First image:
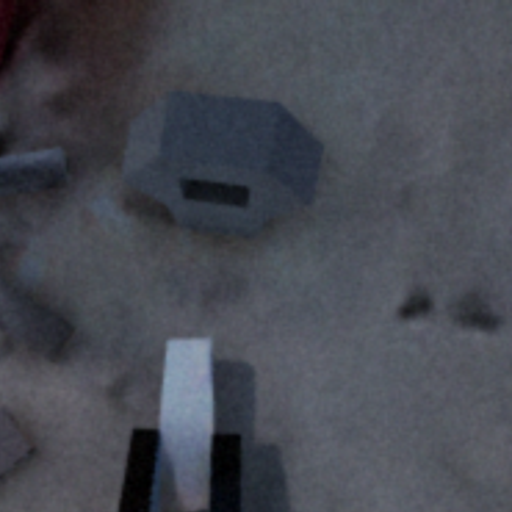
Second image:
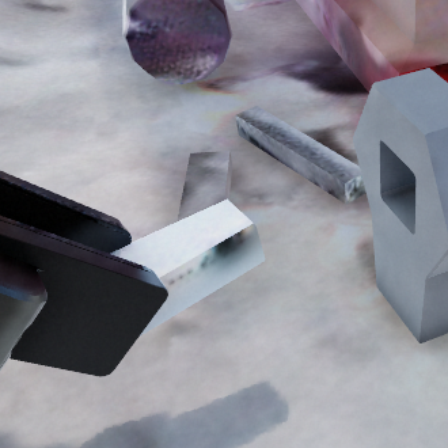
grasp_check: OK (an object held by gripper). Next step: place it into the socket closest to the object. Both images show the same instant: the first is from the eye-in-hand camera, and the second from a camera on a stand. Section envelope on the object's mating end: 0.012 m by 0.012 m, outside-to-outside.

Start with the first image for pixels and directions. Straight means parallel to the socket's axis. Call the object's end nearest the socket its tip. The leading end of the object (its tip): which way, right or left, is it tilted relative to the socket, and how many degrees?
Left, 8°
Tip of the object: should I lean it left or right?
Right.
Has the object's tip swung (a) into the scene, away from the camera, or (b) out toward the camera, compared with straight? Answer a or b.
b
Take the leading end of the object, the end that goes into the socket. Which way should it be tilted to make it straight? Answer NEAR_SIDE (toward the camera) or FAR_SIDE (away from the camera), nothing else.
FAR_SIDE
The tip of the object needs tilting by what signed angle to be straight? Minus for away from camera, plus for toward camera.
-6°
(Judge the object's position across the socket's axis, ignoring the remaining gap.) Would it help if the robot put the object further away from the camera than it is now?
Yes
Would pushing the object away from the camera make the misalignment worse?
No
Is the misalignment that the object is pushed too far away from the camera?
No
